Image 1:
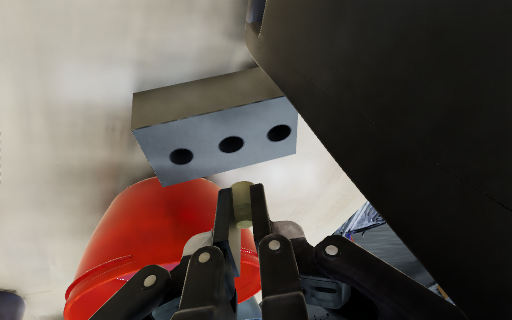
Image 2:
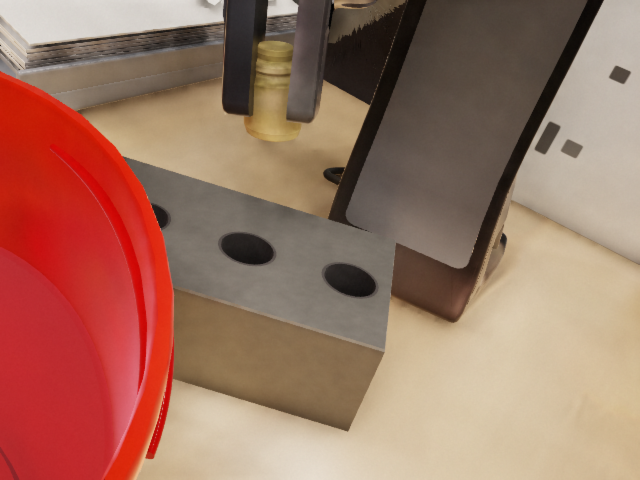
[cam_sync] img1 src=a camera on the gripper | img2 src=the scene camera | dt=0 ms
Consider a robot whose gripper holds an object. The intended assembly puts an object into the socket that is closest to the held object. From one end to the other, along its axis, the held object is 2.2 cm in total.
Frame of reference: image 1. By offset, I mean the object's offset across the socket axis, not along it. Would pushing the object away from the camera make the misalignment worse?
No

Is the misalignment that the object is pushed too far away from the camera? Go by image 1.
No

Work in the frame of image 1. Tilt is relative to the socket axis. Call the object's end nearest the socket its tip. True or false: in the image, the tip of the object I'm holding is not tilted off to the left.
True

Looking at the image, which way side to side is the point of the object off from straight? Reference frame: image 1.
Right

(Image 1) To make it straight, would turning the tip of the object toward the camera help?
Yes

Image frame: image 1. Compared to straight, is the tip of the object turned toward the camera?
No

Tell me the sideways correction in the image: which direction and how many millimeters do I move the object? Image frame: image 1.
Right, 0.6 mm
